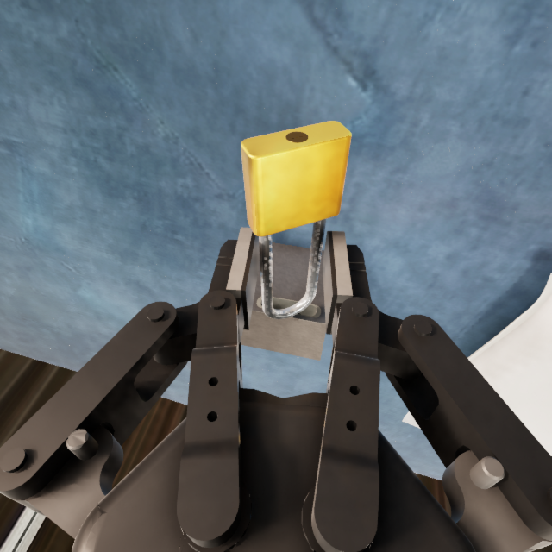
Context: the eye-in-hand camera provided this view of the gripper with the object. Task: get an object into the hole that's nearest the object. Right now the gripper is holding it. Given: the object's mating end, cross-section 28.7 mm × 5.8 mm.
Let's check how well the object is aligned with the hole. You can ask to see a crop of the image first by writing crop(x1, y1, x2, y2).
crop(210, 90, 460, 340)
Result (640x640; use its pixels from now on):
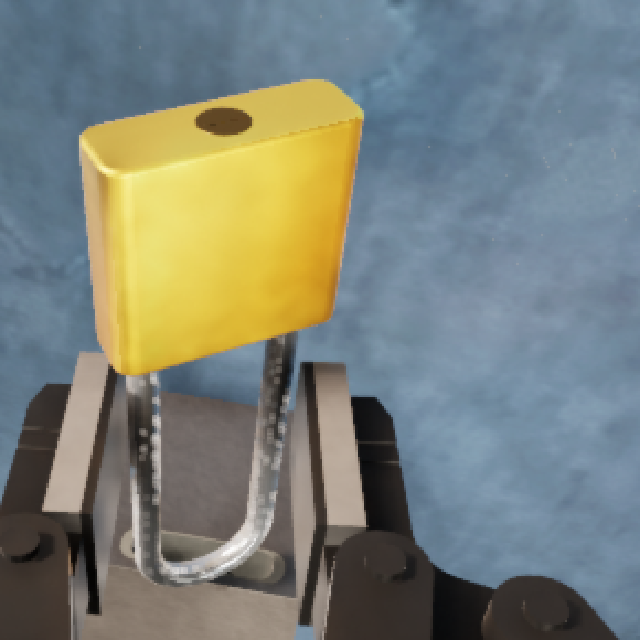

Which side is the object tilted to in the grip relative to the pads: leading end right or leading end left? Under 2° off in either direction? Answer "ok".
ok

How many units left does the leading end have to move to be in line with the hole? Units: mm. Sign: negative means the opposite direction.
0.4

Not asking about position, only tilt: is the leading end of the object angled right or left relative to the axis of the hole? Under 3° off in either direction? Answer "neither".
neither

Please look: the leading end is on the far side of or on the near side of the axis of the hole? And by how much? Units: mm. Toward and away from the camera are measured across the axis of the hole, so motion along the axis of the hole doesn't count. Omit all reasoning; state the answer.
7.7 mm to the near side

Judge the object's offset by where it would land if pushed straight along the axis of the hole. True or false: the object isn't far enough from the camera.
True

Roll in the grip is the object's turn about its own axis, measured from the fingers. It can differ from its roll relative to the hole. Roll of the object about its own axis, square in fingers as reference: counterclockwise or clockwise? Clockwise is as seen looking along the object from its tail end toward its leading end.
Counterclockwise

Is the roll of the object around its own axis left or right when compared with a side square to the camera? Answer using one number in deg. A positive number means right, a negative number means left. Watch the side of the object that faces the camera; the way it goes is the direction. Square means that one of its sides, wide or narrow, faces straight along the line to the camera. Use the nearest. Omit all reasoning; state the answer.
25

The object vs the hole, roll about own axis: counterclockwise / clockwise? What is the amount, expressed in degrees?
35° counterclockwise

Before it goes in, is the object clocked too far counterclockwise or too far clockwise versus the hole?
counterclockwise

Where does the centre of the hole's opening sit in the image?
[202, 553]

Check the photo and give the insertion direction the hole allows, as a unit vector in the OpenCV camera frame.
[-0.01, 0.67, 0.74]

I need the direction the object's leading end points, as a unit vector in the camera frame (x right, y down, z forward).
[0.01, 0.66, 0.75]

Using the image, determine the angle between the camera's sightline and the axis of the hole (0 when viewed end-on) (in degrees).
37

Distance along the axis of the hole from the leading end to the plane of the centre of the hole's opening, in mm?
2.3 mm

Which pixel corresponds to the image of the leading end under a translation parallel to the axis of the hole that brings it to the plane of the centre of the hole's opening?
[202, 583]
